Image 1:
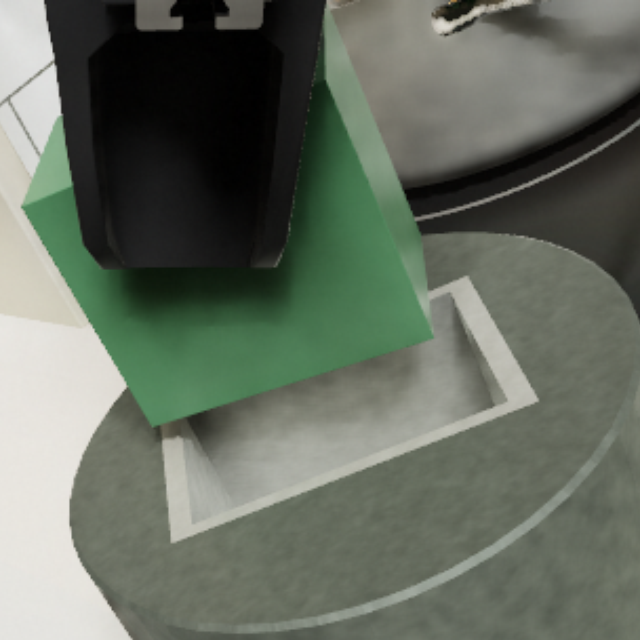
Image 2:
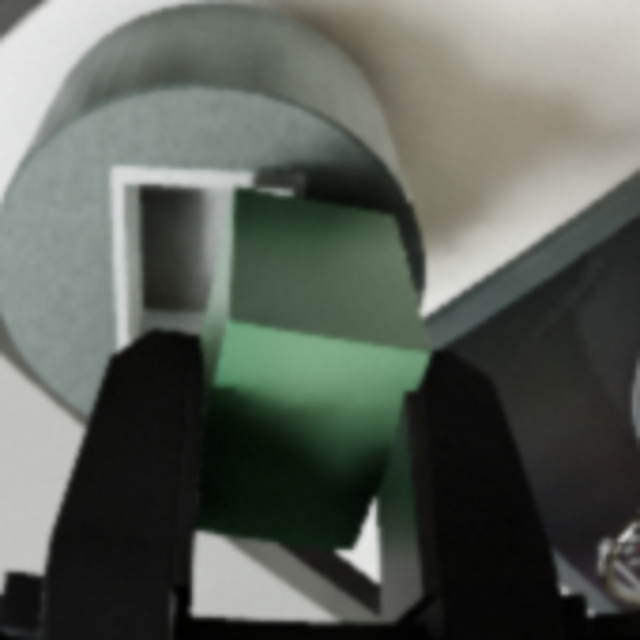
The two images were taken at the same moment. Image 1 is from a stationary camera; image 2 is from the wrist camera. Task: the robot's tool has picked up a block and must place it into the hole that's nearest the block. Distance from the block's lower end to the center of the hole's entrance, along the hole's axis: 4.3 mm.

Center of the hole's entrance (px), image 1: [325, 403]
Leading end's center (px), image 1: [288, 329]
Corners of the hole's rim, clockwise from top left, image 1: [178, 405], [449, 291], [508, 401], [191, 524]
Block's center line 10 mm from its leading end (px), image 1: [259, 271]
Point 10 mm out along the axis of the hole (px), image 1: [296, 343]
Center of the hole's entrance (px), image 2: [205, 290]
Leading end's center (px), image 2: [288, 300]
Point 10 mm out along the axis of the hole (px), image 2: [203, 325]
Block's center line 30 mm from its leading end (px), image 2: [295, 419]
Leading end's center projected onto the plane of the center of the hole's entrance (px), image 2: [287, 286]
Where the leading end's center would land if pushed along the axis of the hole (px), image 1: [299, 353]
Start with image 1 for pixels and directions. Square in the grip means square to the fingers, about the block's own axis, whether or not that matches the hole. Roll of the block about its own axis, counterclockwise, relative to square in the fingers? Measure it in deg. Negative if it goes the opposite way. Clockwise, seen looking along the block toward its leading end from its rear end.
-7
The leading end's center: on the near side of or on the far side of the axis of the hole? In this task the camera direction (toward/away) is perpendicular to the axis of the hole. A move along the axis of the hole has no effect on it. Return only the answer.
Far side
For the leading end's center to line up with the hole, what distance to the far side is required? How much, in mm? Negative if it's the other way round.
-14
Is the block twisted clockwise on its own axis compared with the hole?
Yes
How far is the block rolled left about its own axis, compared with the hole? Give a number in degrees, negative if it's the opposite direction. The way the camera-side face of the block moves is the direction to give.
10
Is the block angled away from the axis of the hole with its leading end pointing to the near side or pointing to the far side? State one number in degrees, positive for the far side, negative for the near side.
0
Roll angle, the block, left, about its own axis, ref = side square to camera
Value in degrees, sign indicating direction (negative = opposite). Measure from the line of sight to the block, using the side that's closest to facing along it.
15
